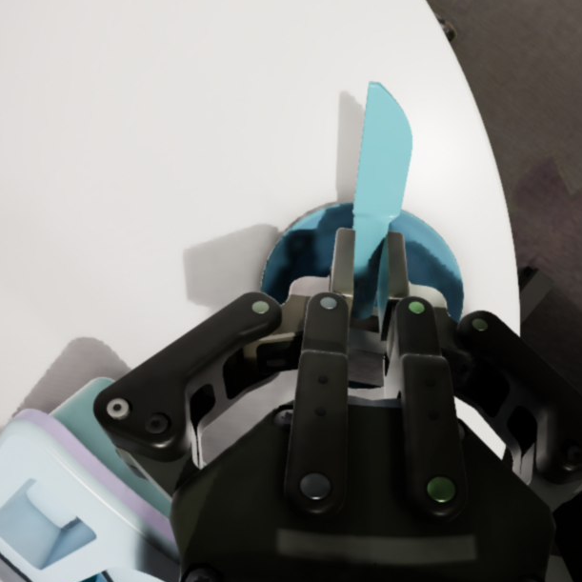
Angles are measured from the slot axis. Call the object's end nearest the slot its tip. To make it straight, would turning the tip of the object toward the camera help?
No
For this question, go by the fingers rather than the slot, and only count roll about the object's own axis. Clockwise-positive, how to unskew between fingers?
-7°
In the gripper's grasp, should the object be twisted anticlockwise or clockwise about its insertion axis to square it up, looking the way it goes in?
Anticlockwise
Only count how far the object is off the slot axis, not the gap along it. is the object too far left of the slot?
yes
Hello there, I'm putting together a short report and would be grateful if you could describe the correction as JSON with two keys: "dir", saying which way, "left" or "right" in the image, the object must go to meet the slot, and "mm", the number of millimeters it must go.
{"dir": "right", "mm": 2.2}
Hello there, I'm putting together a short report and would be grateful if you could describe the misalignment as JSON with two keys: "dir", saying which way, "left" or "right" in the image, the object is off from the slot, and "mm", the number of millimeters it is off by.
{"dir": "left", "mm": 2.2}
